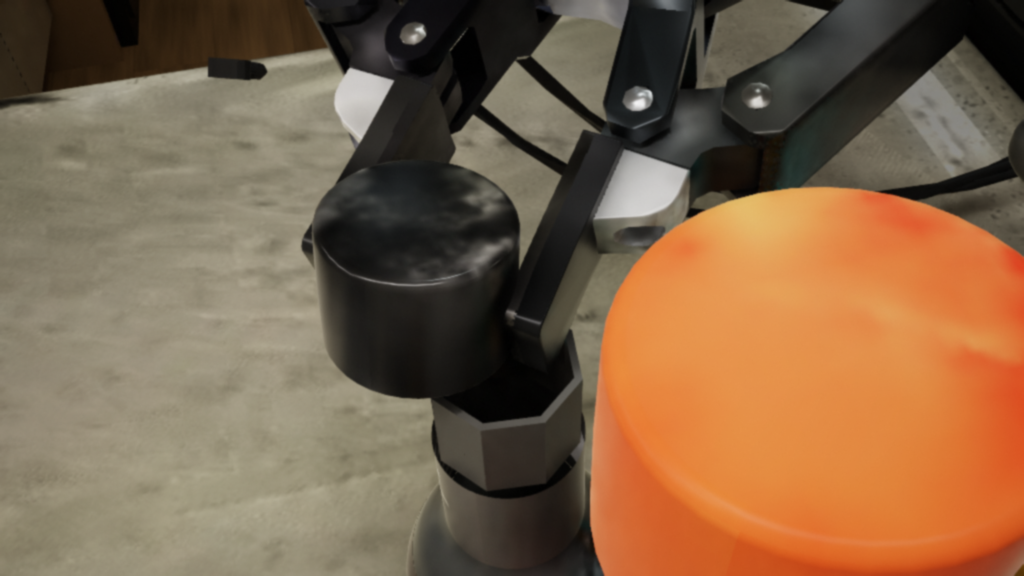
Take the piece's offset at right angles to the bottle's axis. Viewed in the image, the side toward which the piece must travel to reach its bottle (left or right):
Right
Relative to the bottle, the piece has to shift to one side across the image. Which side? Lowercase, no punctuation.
right
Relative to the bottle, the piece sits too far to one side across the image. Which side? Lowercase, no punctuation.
left
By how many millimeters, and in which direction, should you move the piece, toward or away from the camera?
3.9 mm toward the camera
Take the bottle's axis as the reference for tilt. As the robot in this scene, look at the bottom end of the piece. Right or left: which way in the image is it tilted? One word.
left
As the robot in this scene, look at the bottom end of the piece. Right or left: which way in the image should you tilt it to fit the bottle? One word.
right
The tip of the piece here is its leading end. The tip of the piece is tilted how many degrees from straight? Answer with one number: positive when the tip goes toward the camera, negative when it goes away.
+7°
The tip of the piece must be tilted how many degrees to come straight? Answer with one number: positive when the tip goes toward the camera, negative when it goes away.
-7°
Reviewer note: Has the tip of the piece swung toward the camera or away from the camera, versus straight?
The tip has swung 7° toward the camera.
